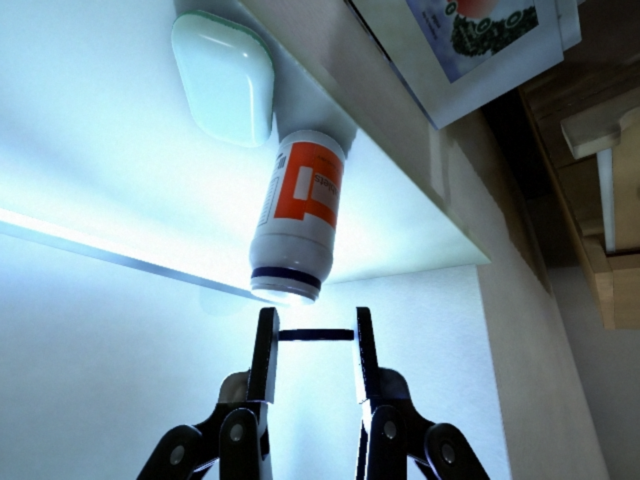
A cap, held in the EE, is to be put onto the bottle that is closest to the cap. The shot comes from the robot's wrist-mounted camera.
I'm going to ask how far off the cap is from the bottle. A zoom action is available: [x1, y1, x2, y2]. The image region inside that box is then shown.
[260, 200, 470, 410]
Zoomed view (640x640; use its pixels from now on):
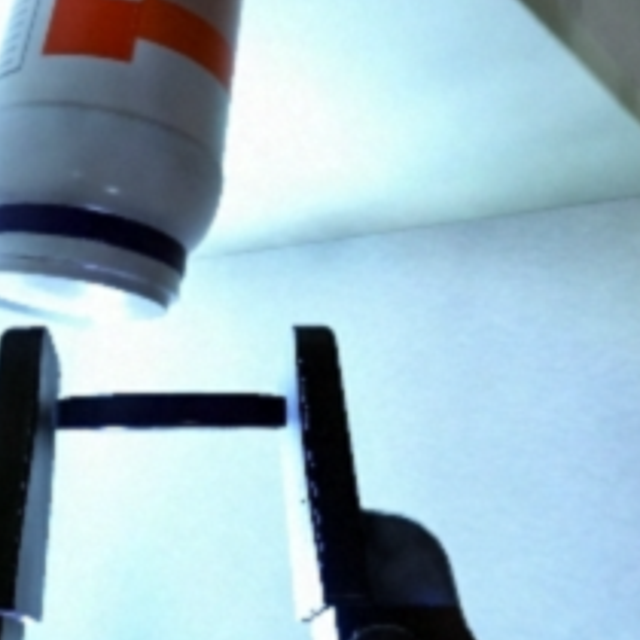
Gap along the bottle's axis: 13.6 mm
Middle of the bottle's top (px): [70, 300]
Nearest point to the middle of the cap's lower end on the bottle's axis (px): [54, 380]
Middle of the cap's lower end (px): [173, 398]
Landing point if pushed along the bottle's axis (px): [184, 316]
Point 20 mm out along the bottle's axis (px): [45, 421]
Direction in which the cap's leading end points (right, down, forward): [0.00, -0.91, 0.42]
